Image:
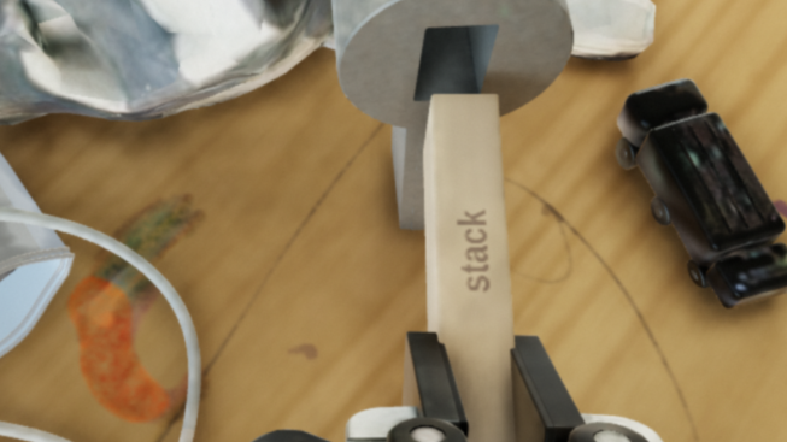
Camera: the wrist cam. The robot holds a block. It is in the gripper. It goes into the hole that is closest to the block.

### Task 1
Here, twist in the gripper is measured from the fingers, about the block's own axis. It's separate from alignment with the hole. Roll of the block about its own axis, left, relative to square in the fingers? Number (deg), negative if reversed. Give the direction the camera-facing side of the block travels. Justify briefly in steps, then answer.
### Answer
Across its leading end, its midline runs from (426, 123) to (490, 123)
Square in the fingers, that would run from (427, 122) to (489, 123)
So it's rolled about 2° left
Answer: 2

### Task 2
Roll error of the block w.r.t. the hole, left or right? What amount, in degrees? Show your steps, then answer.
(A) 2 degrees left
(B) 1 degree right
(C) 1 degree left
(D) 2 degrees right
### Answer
Across its leading end, its midline runs from (426, 123) to (490, 123)
Matched to the hole, that would run from (427, 122) to (489, 123)
So it's rolled about 2° left
Answer: A

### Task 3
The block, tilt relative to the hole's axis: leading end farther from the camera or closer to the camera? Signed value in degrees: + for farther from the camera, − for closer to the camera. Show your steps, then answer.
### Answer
If it were straight, the block would be seen about 57° from end-on
It's seen about 58° from end-on
Its back end leans 58 - 57 = 1° farther from the camera, so its leading end points closer to the camera
Answer: -1

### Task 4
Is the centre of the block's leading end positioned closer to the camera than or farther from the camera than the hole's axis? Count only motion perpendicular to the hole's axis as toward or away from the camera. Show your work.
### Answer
Leading end at (458, 123), hole at (453, 65)
Gap along the axis ≈ 6.9 mm
Pushed straight in, it lands at (454, 98)
Its miss has a component of 32.6 px farther from the camera
Scale that way ≈ 2.68 px/mm
Offset = 32.6 / 2.68 = 12.2 mm
Answer: farther

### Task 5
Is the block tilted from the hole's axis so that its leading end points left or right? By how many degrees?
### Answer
right, 5 degrees

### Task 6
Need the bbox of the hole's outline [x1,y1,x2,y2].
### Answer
[413, 24, 499, 101]

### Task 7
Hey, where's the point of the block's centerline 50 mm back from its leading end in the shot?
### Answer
(467, 333)

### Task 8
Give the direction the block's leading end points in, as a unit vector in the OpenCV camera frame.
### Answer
[0.03, -0.92, 0.39]

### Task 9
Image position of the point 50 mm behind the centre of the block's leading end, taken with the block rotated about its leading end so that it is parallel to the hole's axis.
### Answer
(488, 330)
